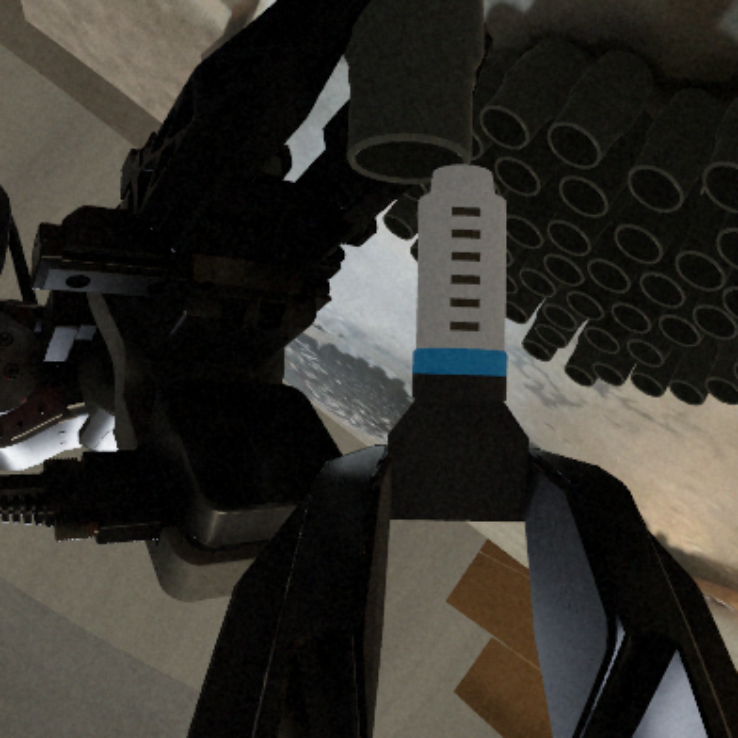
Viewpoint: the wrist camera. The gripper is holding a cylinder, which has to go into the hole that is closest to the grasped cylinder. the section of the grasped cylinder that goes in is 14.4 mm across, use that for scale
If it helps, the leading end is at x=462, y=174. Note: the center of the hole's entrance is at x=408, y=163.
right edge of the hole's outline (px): x=463, y=165
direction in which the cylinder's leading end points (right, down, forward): [0.02, -0.99, -0.12]
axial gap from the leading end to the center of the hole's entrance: 2 mm
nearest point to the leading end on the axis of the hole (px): x=408, y=173
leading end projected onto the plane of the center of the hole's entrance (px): x=462, y=164
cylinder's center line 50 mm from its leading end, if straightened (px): x=455, y=473
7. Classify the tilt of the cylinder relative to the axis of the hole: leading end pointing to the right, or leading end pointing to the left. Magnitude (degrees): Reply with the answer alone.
left, 1°
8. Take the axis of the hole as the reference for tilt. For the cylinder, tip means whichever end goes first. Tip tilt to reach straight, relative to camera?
4° away from the camera.
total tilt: 4°
